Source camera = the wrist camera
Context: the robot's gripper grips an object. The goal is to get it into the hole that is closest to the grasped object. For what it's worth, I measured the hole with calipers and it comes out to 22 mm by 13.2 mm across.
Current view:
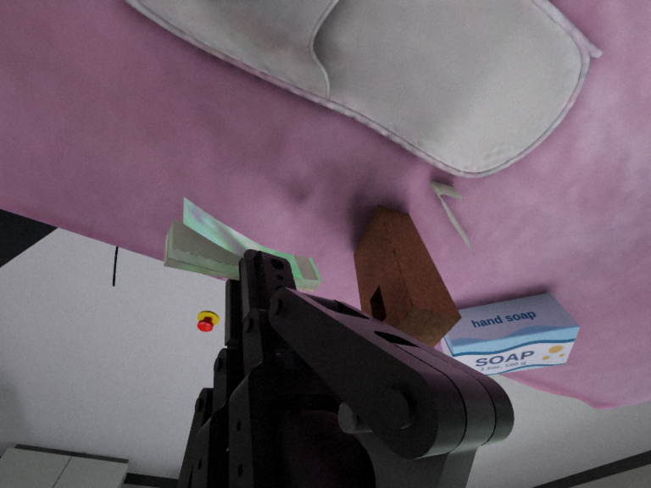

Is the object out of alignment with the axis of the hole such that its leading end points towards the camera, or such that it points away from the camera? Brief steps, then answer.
If it were straight, the object would be seen about 80° from end-on
It's seen about 53° from end-on
Its back end leans 80 - 53 = 27° towards the camera, so its leading end points away from the camera
=> away
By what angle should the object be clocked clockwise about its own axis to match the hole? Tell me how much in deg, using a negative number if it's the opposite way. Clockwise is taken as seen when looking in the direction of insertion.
3
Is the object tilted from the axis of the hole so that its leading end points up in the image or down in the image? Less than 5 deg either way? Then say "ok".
ok
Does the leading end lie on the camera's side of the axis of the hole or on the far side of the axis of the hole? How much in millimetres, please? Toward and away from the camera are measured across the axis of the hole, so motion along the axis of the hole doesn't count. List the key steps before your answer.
Leading end at x=312, y=274, hole at x=377, y=307
Gap along the axis ≈ 36.0 mm
Pushed straight in, it lands at x=368, y=288
Its miss has a component of 12.3 px away from the camera
Scale that way ≈ 0.69 px/mm
Offset = 12.3 / 0.69 = 17.8 mm
=> 17.8 mm to the far side
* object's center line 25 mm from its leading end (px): x=275, y=265
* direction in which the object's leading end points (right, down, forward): [0.75, 0.25, 0.61]
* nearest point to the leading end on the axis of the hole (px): x=313, y=293
